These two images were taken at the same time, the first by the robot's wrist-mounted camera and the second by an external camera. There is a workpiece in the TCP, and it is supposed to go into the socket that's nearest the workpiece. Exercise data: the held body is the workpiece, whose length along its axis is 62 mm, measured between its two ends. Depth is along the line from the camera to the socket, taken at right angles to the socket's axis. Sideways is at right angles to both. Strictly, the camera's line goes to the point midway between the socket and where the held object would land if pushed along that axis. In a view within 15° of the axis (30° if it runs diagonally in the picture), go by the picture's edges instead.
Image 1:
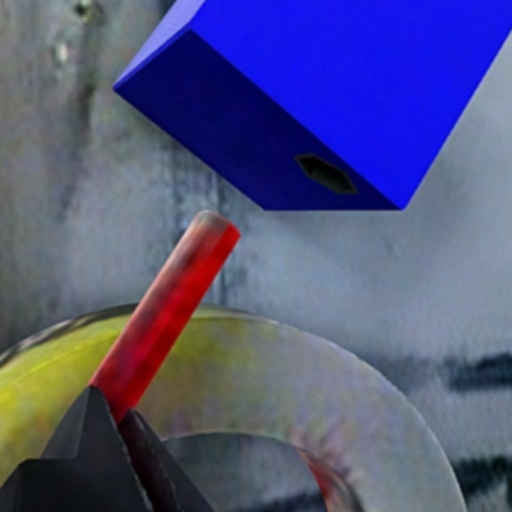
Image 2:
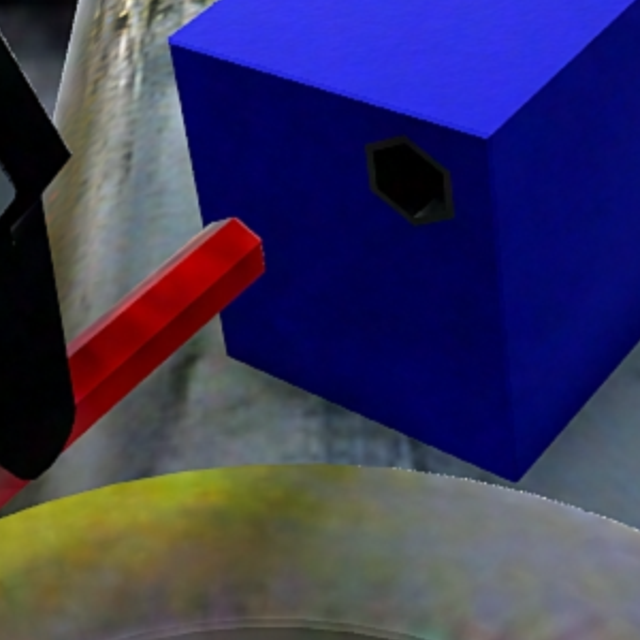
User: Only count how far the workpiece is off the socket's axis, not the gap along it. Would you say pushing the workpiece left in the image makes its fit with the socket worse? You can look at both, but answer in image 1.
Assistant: Yes
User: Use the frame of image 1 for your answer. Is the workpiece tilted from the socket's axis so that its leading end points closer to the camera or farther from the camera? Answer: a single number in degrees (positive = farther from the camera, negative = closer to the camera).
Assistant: 1
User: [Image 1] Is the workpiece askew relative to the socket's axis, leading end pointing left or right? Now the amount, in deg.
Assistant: Left, 1°
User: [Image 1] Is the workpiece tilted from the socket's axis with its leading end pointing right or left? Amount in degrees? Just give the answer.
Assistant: Left, 1°
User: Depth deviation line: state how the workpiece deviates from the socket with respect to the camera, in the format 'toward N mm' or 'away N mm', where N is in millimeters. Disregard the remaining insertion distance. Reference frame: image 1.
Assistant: toward 2 mm
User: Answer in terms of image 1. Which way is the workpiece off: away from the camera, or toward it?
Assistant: toward
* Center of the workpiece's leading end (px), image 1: [221, 220]
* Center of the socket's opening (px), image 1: [325, 174]
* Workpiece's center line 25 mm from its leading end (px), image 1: [123, 376]
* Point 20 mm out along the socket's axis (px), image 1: [253, 287]
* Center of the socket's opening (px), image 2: [409, 181]
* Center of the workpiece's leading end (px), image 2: [241, 243]
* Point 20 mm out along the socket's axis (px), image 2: [284, 295]
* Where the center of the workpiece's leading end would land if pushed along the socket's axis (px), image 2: [333, 163]
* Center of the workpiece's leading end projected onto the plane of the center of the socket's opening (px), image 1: [277, 136]
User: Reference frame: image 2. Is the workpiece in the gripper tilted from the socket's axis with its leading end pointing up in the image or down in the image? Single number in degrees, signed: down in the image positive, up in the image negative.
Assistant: 0
